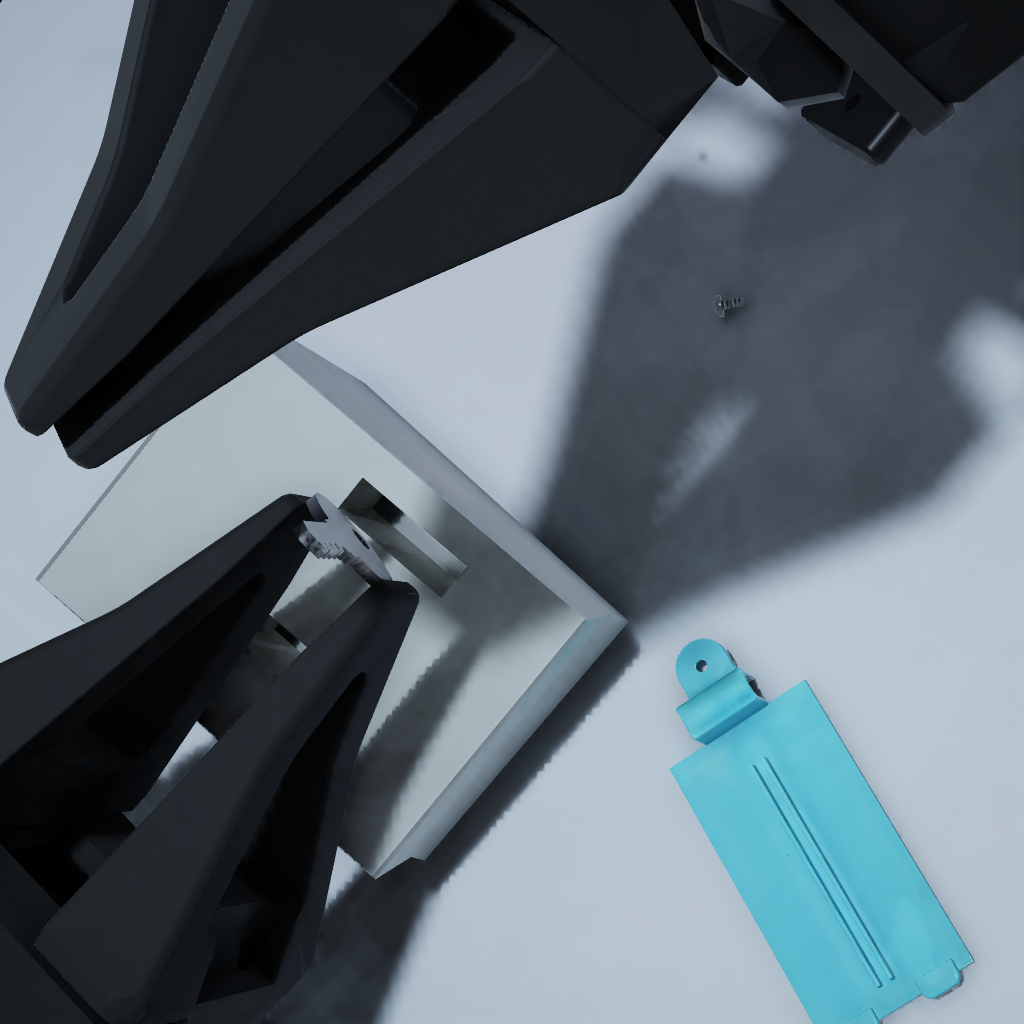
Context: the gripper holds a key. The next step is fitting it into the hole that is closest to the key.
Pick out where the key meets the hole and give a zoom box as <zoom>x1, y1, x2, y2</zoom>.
<zoom>220, 350, 570, 700</zoom>
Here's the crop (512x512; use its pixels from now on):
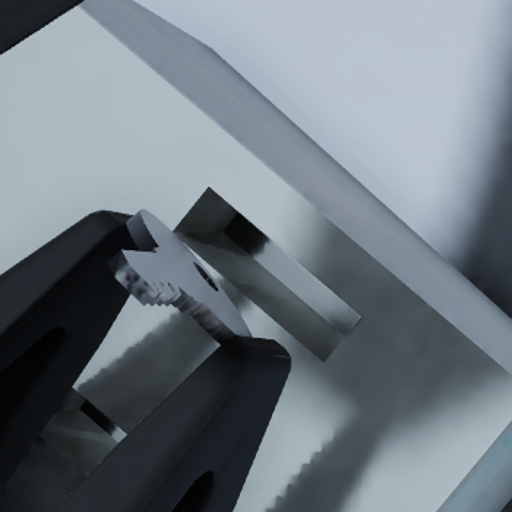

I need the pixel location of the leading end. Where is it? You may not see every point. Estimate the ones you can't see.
(206,283)

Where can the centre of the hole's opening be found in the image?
(266,274)

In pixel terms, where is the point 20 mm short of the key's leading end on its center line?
(170,279)

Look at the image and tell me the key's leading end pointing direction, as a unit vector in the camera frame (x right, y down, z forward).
[0.14, 0.04, 0.99]

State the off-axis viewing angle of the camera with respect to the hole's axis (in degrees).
13

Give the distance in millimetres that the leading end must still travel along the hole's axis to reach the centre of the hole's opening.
Can't tell exactly when looking along the axis: probably 20 to 65 mm. A look from the side would help.

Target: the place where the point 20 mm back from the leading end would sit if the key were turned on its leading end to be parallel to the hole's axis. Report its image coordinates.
(160,287)

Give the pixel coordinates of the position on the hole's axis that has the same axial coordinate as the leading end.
(204,278)

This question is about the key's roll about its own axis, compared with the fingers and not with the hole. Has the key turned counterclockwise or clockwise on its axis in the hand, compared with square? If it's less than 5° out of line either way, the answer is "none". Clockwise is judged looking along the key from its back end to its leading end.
clockwise

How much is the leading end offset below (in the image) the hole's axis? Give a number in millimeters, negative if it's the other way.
0.5

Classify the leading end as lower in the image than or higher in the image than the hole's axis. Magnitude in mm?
0.5 mm lower

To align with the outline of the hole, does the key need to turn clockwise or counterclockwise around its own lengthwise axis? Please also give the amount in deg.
11° counterclockwise

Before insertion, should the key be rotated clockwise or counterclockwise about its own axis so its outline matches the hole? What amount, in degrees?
11° counterclockwise

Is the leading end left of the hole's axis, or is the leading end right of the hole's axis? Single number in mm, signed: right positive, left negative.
0.3

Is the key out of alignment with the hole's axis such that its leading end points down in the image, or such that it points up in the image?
down

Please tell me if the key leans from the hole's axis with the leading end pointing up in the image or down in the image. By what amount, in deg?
2° down

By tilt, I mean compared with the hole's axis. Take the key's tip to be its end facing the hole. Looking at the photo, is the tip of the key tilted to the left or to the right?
To the left.
